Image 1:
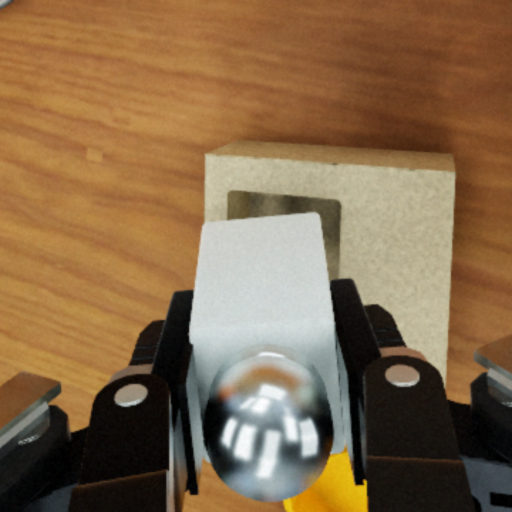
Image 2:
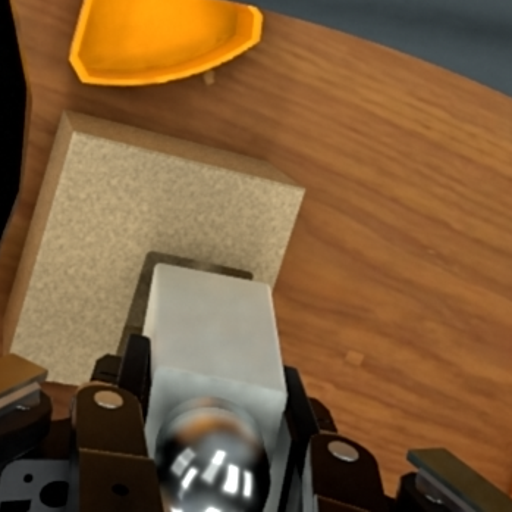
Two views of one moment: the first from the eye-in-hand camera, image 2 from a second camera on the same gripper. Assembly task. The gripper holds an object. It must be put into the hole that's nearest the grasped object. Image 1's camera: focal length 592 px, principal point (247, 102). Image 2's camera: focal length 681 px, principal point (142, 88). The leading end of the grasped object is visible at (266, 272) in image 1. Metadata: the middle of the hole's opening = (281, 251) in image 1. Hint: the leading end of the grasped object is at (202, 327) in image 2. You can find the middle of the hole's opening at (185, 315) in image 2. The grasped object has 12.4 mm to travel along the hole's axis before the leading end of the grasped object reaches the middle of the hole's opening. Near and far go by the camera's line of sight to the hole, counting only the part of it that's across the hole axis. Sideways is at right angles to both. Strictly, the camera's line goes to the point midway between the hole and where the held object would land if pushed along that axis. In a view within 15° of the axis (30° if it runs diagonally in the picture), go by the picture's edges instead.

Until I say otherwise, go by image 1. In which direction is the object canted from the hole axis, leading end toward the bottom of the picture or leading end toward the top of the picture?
up
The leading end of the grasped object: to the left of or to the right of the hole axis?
left
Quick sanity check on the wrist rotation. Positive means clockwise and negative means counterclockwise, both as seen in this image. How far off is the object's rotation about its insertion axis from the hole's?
-7°
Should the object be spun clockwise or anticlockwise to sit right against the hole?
clockwise
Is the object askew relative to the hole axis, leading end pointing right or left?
left
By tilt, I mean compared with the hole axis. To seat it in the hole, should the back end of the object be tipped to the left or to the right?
left
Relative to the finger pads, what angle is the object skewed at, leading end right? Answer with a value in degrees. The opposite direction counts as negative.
1
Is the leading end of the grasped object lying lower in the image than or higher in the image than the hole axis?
lower
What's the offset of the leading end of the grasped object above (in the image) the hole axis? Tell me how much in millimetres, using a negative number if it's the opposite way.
-3
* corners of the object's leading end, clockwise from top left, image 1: (201, 221), (319, 210), (329, 323), (214, 332)
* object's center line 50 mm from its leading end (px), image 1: (267, 363)
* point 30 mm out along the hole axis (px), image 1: (253, 286)
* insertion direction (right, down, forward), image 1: [0.31, -0.07, 0.95]
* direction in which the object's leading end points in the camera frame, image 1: [0.03, -0.11, 0.99]
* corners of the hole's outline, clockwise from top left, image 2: (147, 249), (254, 272), (220, 377), (114, 358)
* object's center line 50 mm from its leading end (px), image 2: (207, 416)
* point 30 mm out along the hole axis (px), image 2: (213, 367)
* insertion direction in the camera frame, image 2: [-0.20, -0.16, 0.97]
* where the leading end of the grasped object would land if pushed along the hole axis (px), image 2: (191, 308)
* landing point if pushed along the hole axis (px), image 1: (276, 259)
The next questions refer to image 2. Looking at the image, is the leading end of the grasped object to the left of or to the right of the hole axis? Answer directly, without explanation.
right
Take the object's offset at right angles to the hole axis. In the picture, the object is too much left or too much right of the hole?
Too much right
